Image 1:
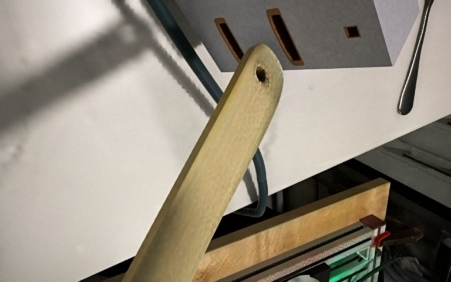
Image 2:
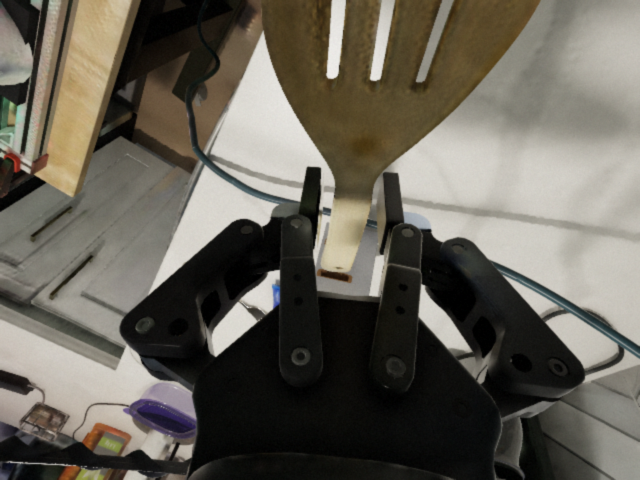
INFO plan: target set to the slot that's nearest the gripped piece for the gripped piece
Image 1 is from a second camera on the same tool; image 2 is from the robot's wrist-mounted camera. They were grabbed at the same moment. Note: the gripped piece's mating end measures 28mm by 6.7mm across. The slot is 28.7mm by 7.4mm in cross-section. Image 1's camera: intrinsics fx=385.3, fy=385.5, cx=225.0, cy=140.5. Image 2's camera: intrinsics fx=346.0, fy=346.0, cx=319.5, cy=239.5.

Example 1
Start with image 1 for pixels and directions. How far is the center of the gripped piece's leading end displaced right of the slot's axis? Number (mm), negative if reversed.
-0.4
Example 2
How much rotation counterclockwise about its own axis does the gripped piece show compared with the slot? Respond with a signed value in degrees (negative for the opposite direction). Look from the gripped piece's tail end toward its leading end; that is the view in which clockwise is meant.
7
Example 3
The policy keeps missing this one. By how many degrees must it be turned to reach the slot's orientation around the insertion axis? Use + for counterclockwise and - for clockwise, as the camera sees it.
-7°
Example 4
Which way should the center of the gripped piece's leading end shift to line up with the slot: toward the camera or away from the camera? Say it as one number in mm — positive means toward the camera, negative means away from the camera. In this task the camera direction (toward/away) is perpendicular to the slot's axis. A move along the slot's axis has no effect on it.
0.5
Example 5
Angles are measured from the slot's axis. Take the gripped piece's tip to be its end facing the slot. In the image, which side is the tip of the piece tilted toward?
Left
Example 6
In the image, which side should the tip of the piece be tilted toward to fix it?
Right
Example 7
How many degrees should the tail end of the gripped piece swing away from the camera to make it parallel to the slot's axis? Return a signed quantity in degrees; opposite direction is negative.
9
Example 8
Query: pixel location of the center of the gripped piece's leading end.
x=271, y=56
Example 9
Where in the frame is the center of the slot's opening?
x=284, y=38
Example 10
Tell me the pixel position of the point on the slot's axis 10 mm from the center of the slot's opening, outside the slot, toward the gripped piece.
x=275, y=51
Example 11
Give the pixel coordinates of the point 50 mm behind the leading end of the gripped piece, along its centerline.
x=235, y=131
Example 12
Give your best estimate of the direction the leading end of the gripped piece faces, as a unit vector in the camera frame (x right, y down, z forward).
[0.37, -0.75, 0.55]
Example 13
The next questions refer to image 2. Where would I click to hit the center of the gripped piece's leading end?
x=335, y=269
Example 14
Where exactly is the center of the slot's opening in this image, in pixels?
x=334, y=275
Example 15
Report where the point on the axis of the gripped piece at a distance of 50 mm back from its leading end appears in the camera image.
x=338, y=255
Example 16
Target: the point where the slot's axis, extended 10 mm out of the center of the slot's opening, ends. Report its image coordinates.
x=335, y=271
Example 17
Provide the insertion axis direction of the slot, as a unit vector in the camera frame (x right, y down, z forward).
[-0.02, 0.48, 0.88]
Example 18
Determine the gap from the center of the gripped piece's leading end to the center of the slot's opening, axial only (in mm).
13.6 mm
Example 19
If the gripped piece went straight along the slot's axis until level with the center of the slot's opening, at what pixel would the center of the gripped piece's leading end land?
x=334, y=274
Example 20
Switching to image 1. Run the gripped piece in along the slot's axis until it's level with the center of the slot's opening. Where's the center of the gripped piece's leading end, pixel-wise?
x=283, y=39
